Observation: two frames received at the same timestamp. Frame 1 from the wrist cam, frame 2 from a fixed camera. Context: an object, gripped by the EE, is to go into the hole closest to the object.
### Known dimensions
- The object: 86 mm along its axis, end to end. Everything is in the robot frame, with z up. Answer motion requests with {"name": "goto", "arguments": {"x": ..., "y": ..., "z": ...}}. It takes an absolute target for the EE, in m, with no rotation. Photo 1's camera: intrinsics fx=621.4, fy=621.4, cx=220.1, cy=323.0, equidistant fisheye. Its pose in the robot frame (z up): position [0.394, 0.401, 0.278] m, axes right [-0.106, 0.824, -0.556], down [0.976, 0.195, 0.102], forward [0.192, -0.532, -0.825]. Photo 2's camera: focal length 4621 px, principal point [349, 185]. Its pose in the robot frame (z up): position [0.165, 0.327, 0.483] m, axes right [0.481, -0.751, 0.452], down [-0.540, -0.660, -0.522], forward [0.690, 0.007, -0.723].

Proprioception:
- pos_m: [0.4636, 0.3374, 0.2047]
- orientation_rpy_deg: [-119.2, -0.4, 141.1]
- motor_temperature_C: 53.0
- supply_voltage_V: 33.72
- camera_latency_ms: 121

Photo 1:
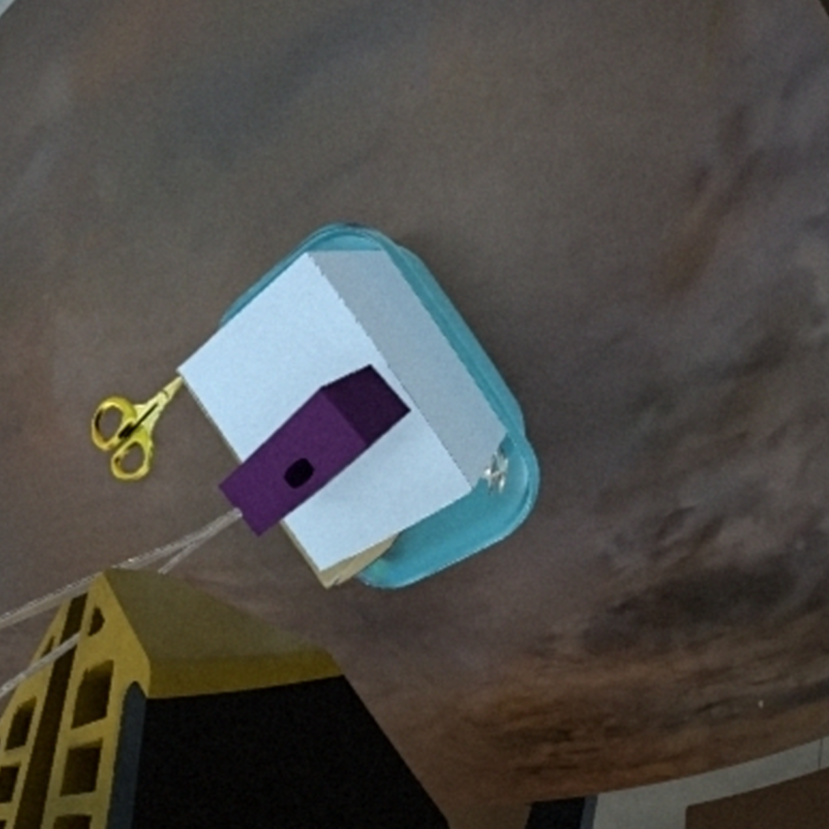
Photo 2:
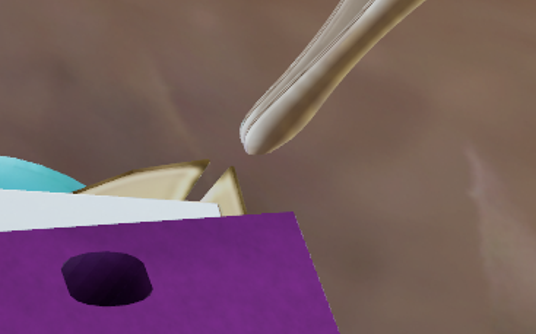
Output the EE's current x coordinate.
0.4636
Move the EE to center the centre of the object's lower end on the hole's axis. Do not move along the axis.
{"name": "goto", "arguments": {"x": 0.4609, "y": 0.3400, "z": 0.2047}}
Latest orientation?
[-119.2, -0.4, 141.1]
